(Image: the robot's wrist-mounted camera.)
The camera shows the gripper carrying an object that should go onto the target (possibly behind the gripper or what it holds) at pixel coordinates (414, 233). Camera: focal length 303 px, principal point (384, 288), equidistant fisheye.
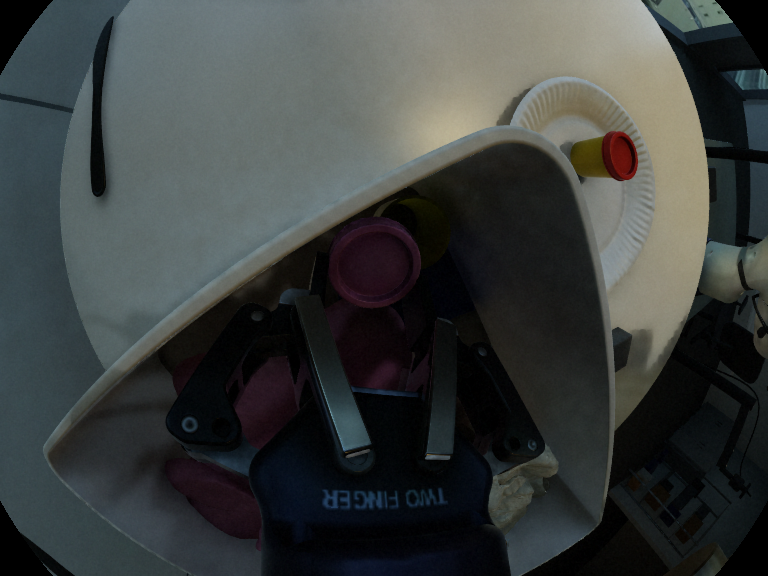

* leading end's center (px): (373, 261)
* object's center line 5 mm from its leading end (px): (374, 265)
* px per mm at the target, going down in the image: 1.7
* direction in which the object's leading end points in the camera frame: [-0.16, -0.48, 0.86]
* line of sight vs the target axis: 17°
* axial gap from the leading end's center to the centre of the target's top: 14.9 mm
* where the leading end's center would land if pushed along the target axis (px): (369, 255)
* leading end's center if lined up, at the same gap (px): (421, 237)

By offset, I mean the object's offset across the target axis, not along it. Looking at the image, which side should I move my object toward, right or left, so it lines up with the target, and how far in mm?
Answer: Right, 26.1 mm

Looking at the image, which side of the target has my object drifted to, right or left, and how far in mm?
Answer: Left, 26.1 mm

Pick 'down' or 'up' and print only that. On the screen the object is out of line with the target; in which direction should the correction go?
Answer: up

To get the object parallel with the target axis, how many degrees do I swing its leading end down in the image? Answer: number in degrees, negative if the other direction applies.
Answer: +12

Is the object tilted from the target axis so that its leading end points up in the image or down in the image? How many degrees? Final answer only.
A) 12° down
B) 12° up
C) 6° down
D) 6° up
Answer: B
